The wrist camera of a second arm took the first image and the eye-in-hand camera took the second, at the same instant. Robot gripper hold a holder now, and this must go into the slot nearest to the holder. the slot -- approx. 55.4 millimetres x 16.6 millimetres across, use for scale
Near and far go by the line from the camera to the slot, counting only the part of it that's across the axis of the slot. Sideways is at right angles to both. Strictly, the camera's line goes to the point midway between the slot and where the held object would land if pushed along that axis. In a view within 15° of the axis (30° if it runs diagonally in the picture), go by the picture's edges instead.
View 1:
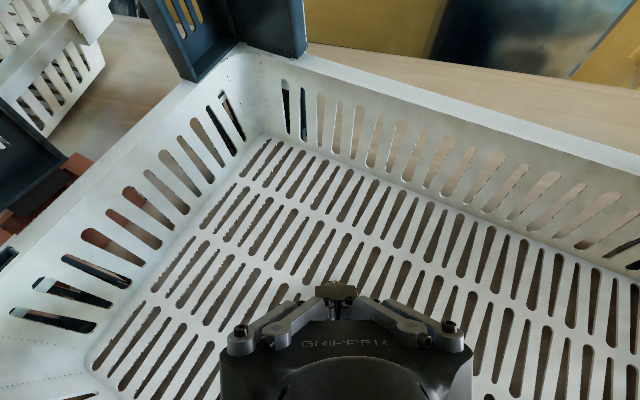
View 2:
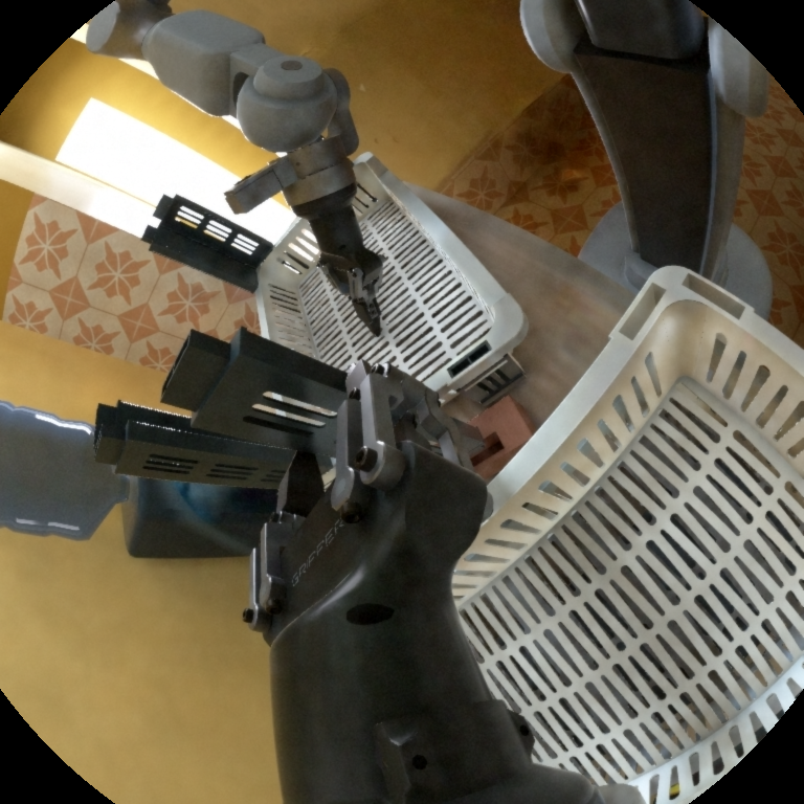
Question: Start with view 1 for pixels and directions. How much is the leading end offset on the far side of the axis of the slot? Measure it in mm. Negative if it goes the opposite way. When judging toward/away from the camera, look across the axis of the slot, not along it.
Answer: -4.1
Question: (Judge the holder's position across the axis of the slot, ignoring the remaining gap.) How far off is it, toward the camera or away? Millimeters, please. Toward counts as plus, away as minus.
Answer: +4.1 mm
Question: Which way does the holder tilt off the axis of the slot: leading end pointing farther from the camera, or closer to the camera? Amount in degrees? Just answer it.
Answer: Farther, 4°
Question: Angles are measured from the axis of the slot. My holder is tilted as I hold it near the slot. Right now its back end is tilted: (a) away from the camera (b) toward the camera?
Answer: b
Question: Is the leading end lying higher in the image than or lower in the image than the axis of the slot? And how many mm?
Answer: Higher, 4.5 mm
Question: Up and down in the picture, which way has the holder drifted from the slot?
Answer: Up
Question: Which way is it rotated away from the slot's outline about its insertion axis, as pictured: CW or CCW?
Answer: CW
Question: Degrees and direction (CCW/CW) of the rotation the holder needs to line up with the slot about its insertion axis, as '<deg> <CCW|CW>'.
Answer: 2 CCW
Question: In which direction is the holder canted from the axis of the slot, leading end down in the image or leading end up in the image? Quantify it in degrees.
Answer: Down, 2°
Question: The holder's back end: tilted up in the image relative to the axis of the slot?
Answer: Yes
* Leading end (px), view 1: (45, 194)
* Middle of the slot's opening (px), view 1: (40, 200)
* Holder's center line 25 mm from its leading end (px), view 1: (17, 175)
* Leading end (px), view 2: (465, 454)
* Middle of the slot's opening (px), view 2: (473, 456)
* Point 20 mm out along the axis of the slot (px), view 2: (463, 454)
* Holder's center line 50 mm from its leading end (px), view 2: (432, 445)
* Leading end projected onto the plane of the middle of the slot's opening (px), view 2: (467, 454)
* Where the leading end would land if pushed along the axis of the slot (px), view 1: (49, 197)
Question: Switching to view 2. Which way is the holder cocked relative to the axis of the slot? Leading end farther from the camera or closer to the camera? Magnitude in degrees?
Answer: Closer, 5°
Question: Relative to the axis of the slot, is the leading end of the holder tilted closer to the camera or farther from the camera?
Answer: Closer
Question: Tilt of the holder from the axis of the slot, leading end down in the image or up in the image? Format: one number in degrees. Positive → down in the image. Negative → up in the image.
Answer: +2
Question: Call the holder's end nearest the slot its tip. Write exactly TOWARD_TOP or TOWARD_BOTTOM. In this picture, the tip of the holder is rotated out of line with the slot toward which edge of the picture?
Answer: TOWARD_BOTTOM
